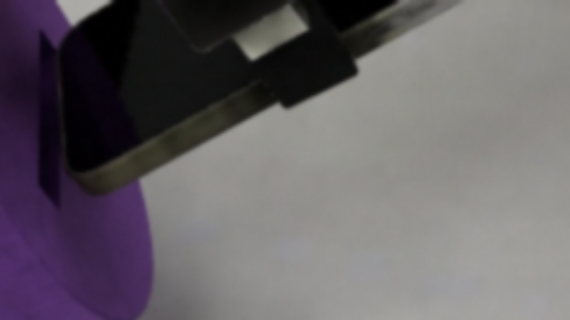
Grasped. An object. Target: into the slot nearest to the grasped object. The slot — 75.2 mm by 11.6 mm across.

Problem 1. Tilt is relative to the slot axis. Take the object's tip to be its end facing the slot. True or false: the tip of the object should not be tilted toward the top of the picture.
False
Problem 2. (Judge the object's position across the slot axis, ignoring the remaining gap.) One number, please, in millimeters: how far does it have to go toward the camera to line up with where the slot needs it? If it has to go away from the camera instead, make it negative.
-4 mm
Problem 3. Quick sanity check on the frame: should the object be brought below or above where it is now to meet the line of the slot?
Above
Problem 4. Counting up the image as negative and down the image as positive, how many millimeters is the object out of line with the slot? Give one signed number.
+3 mm
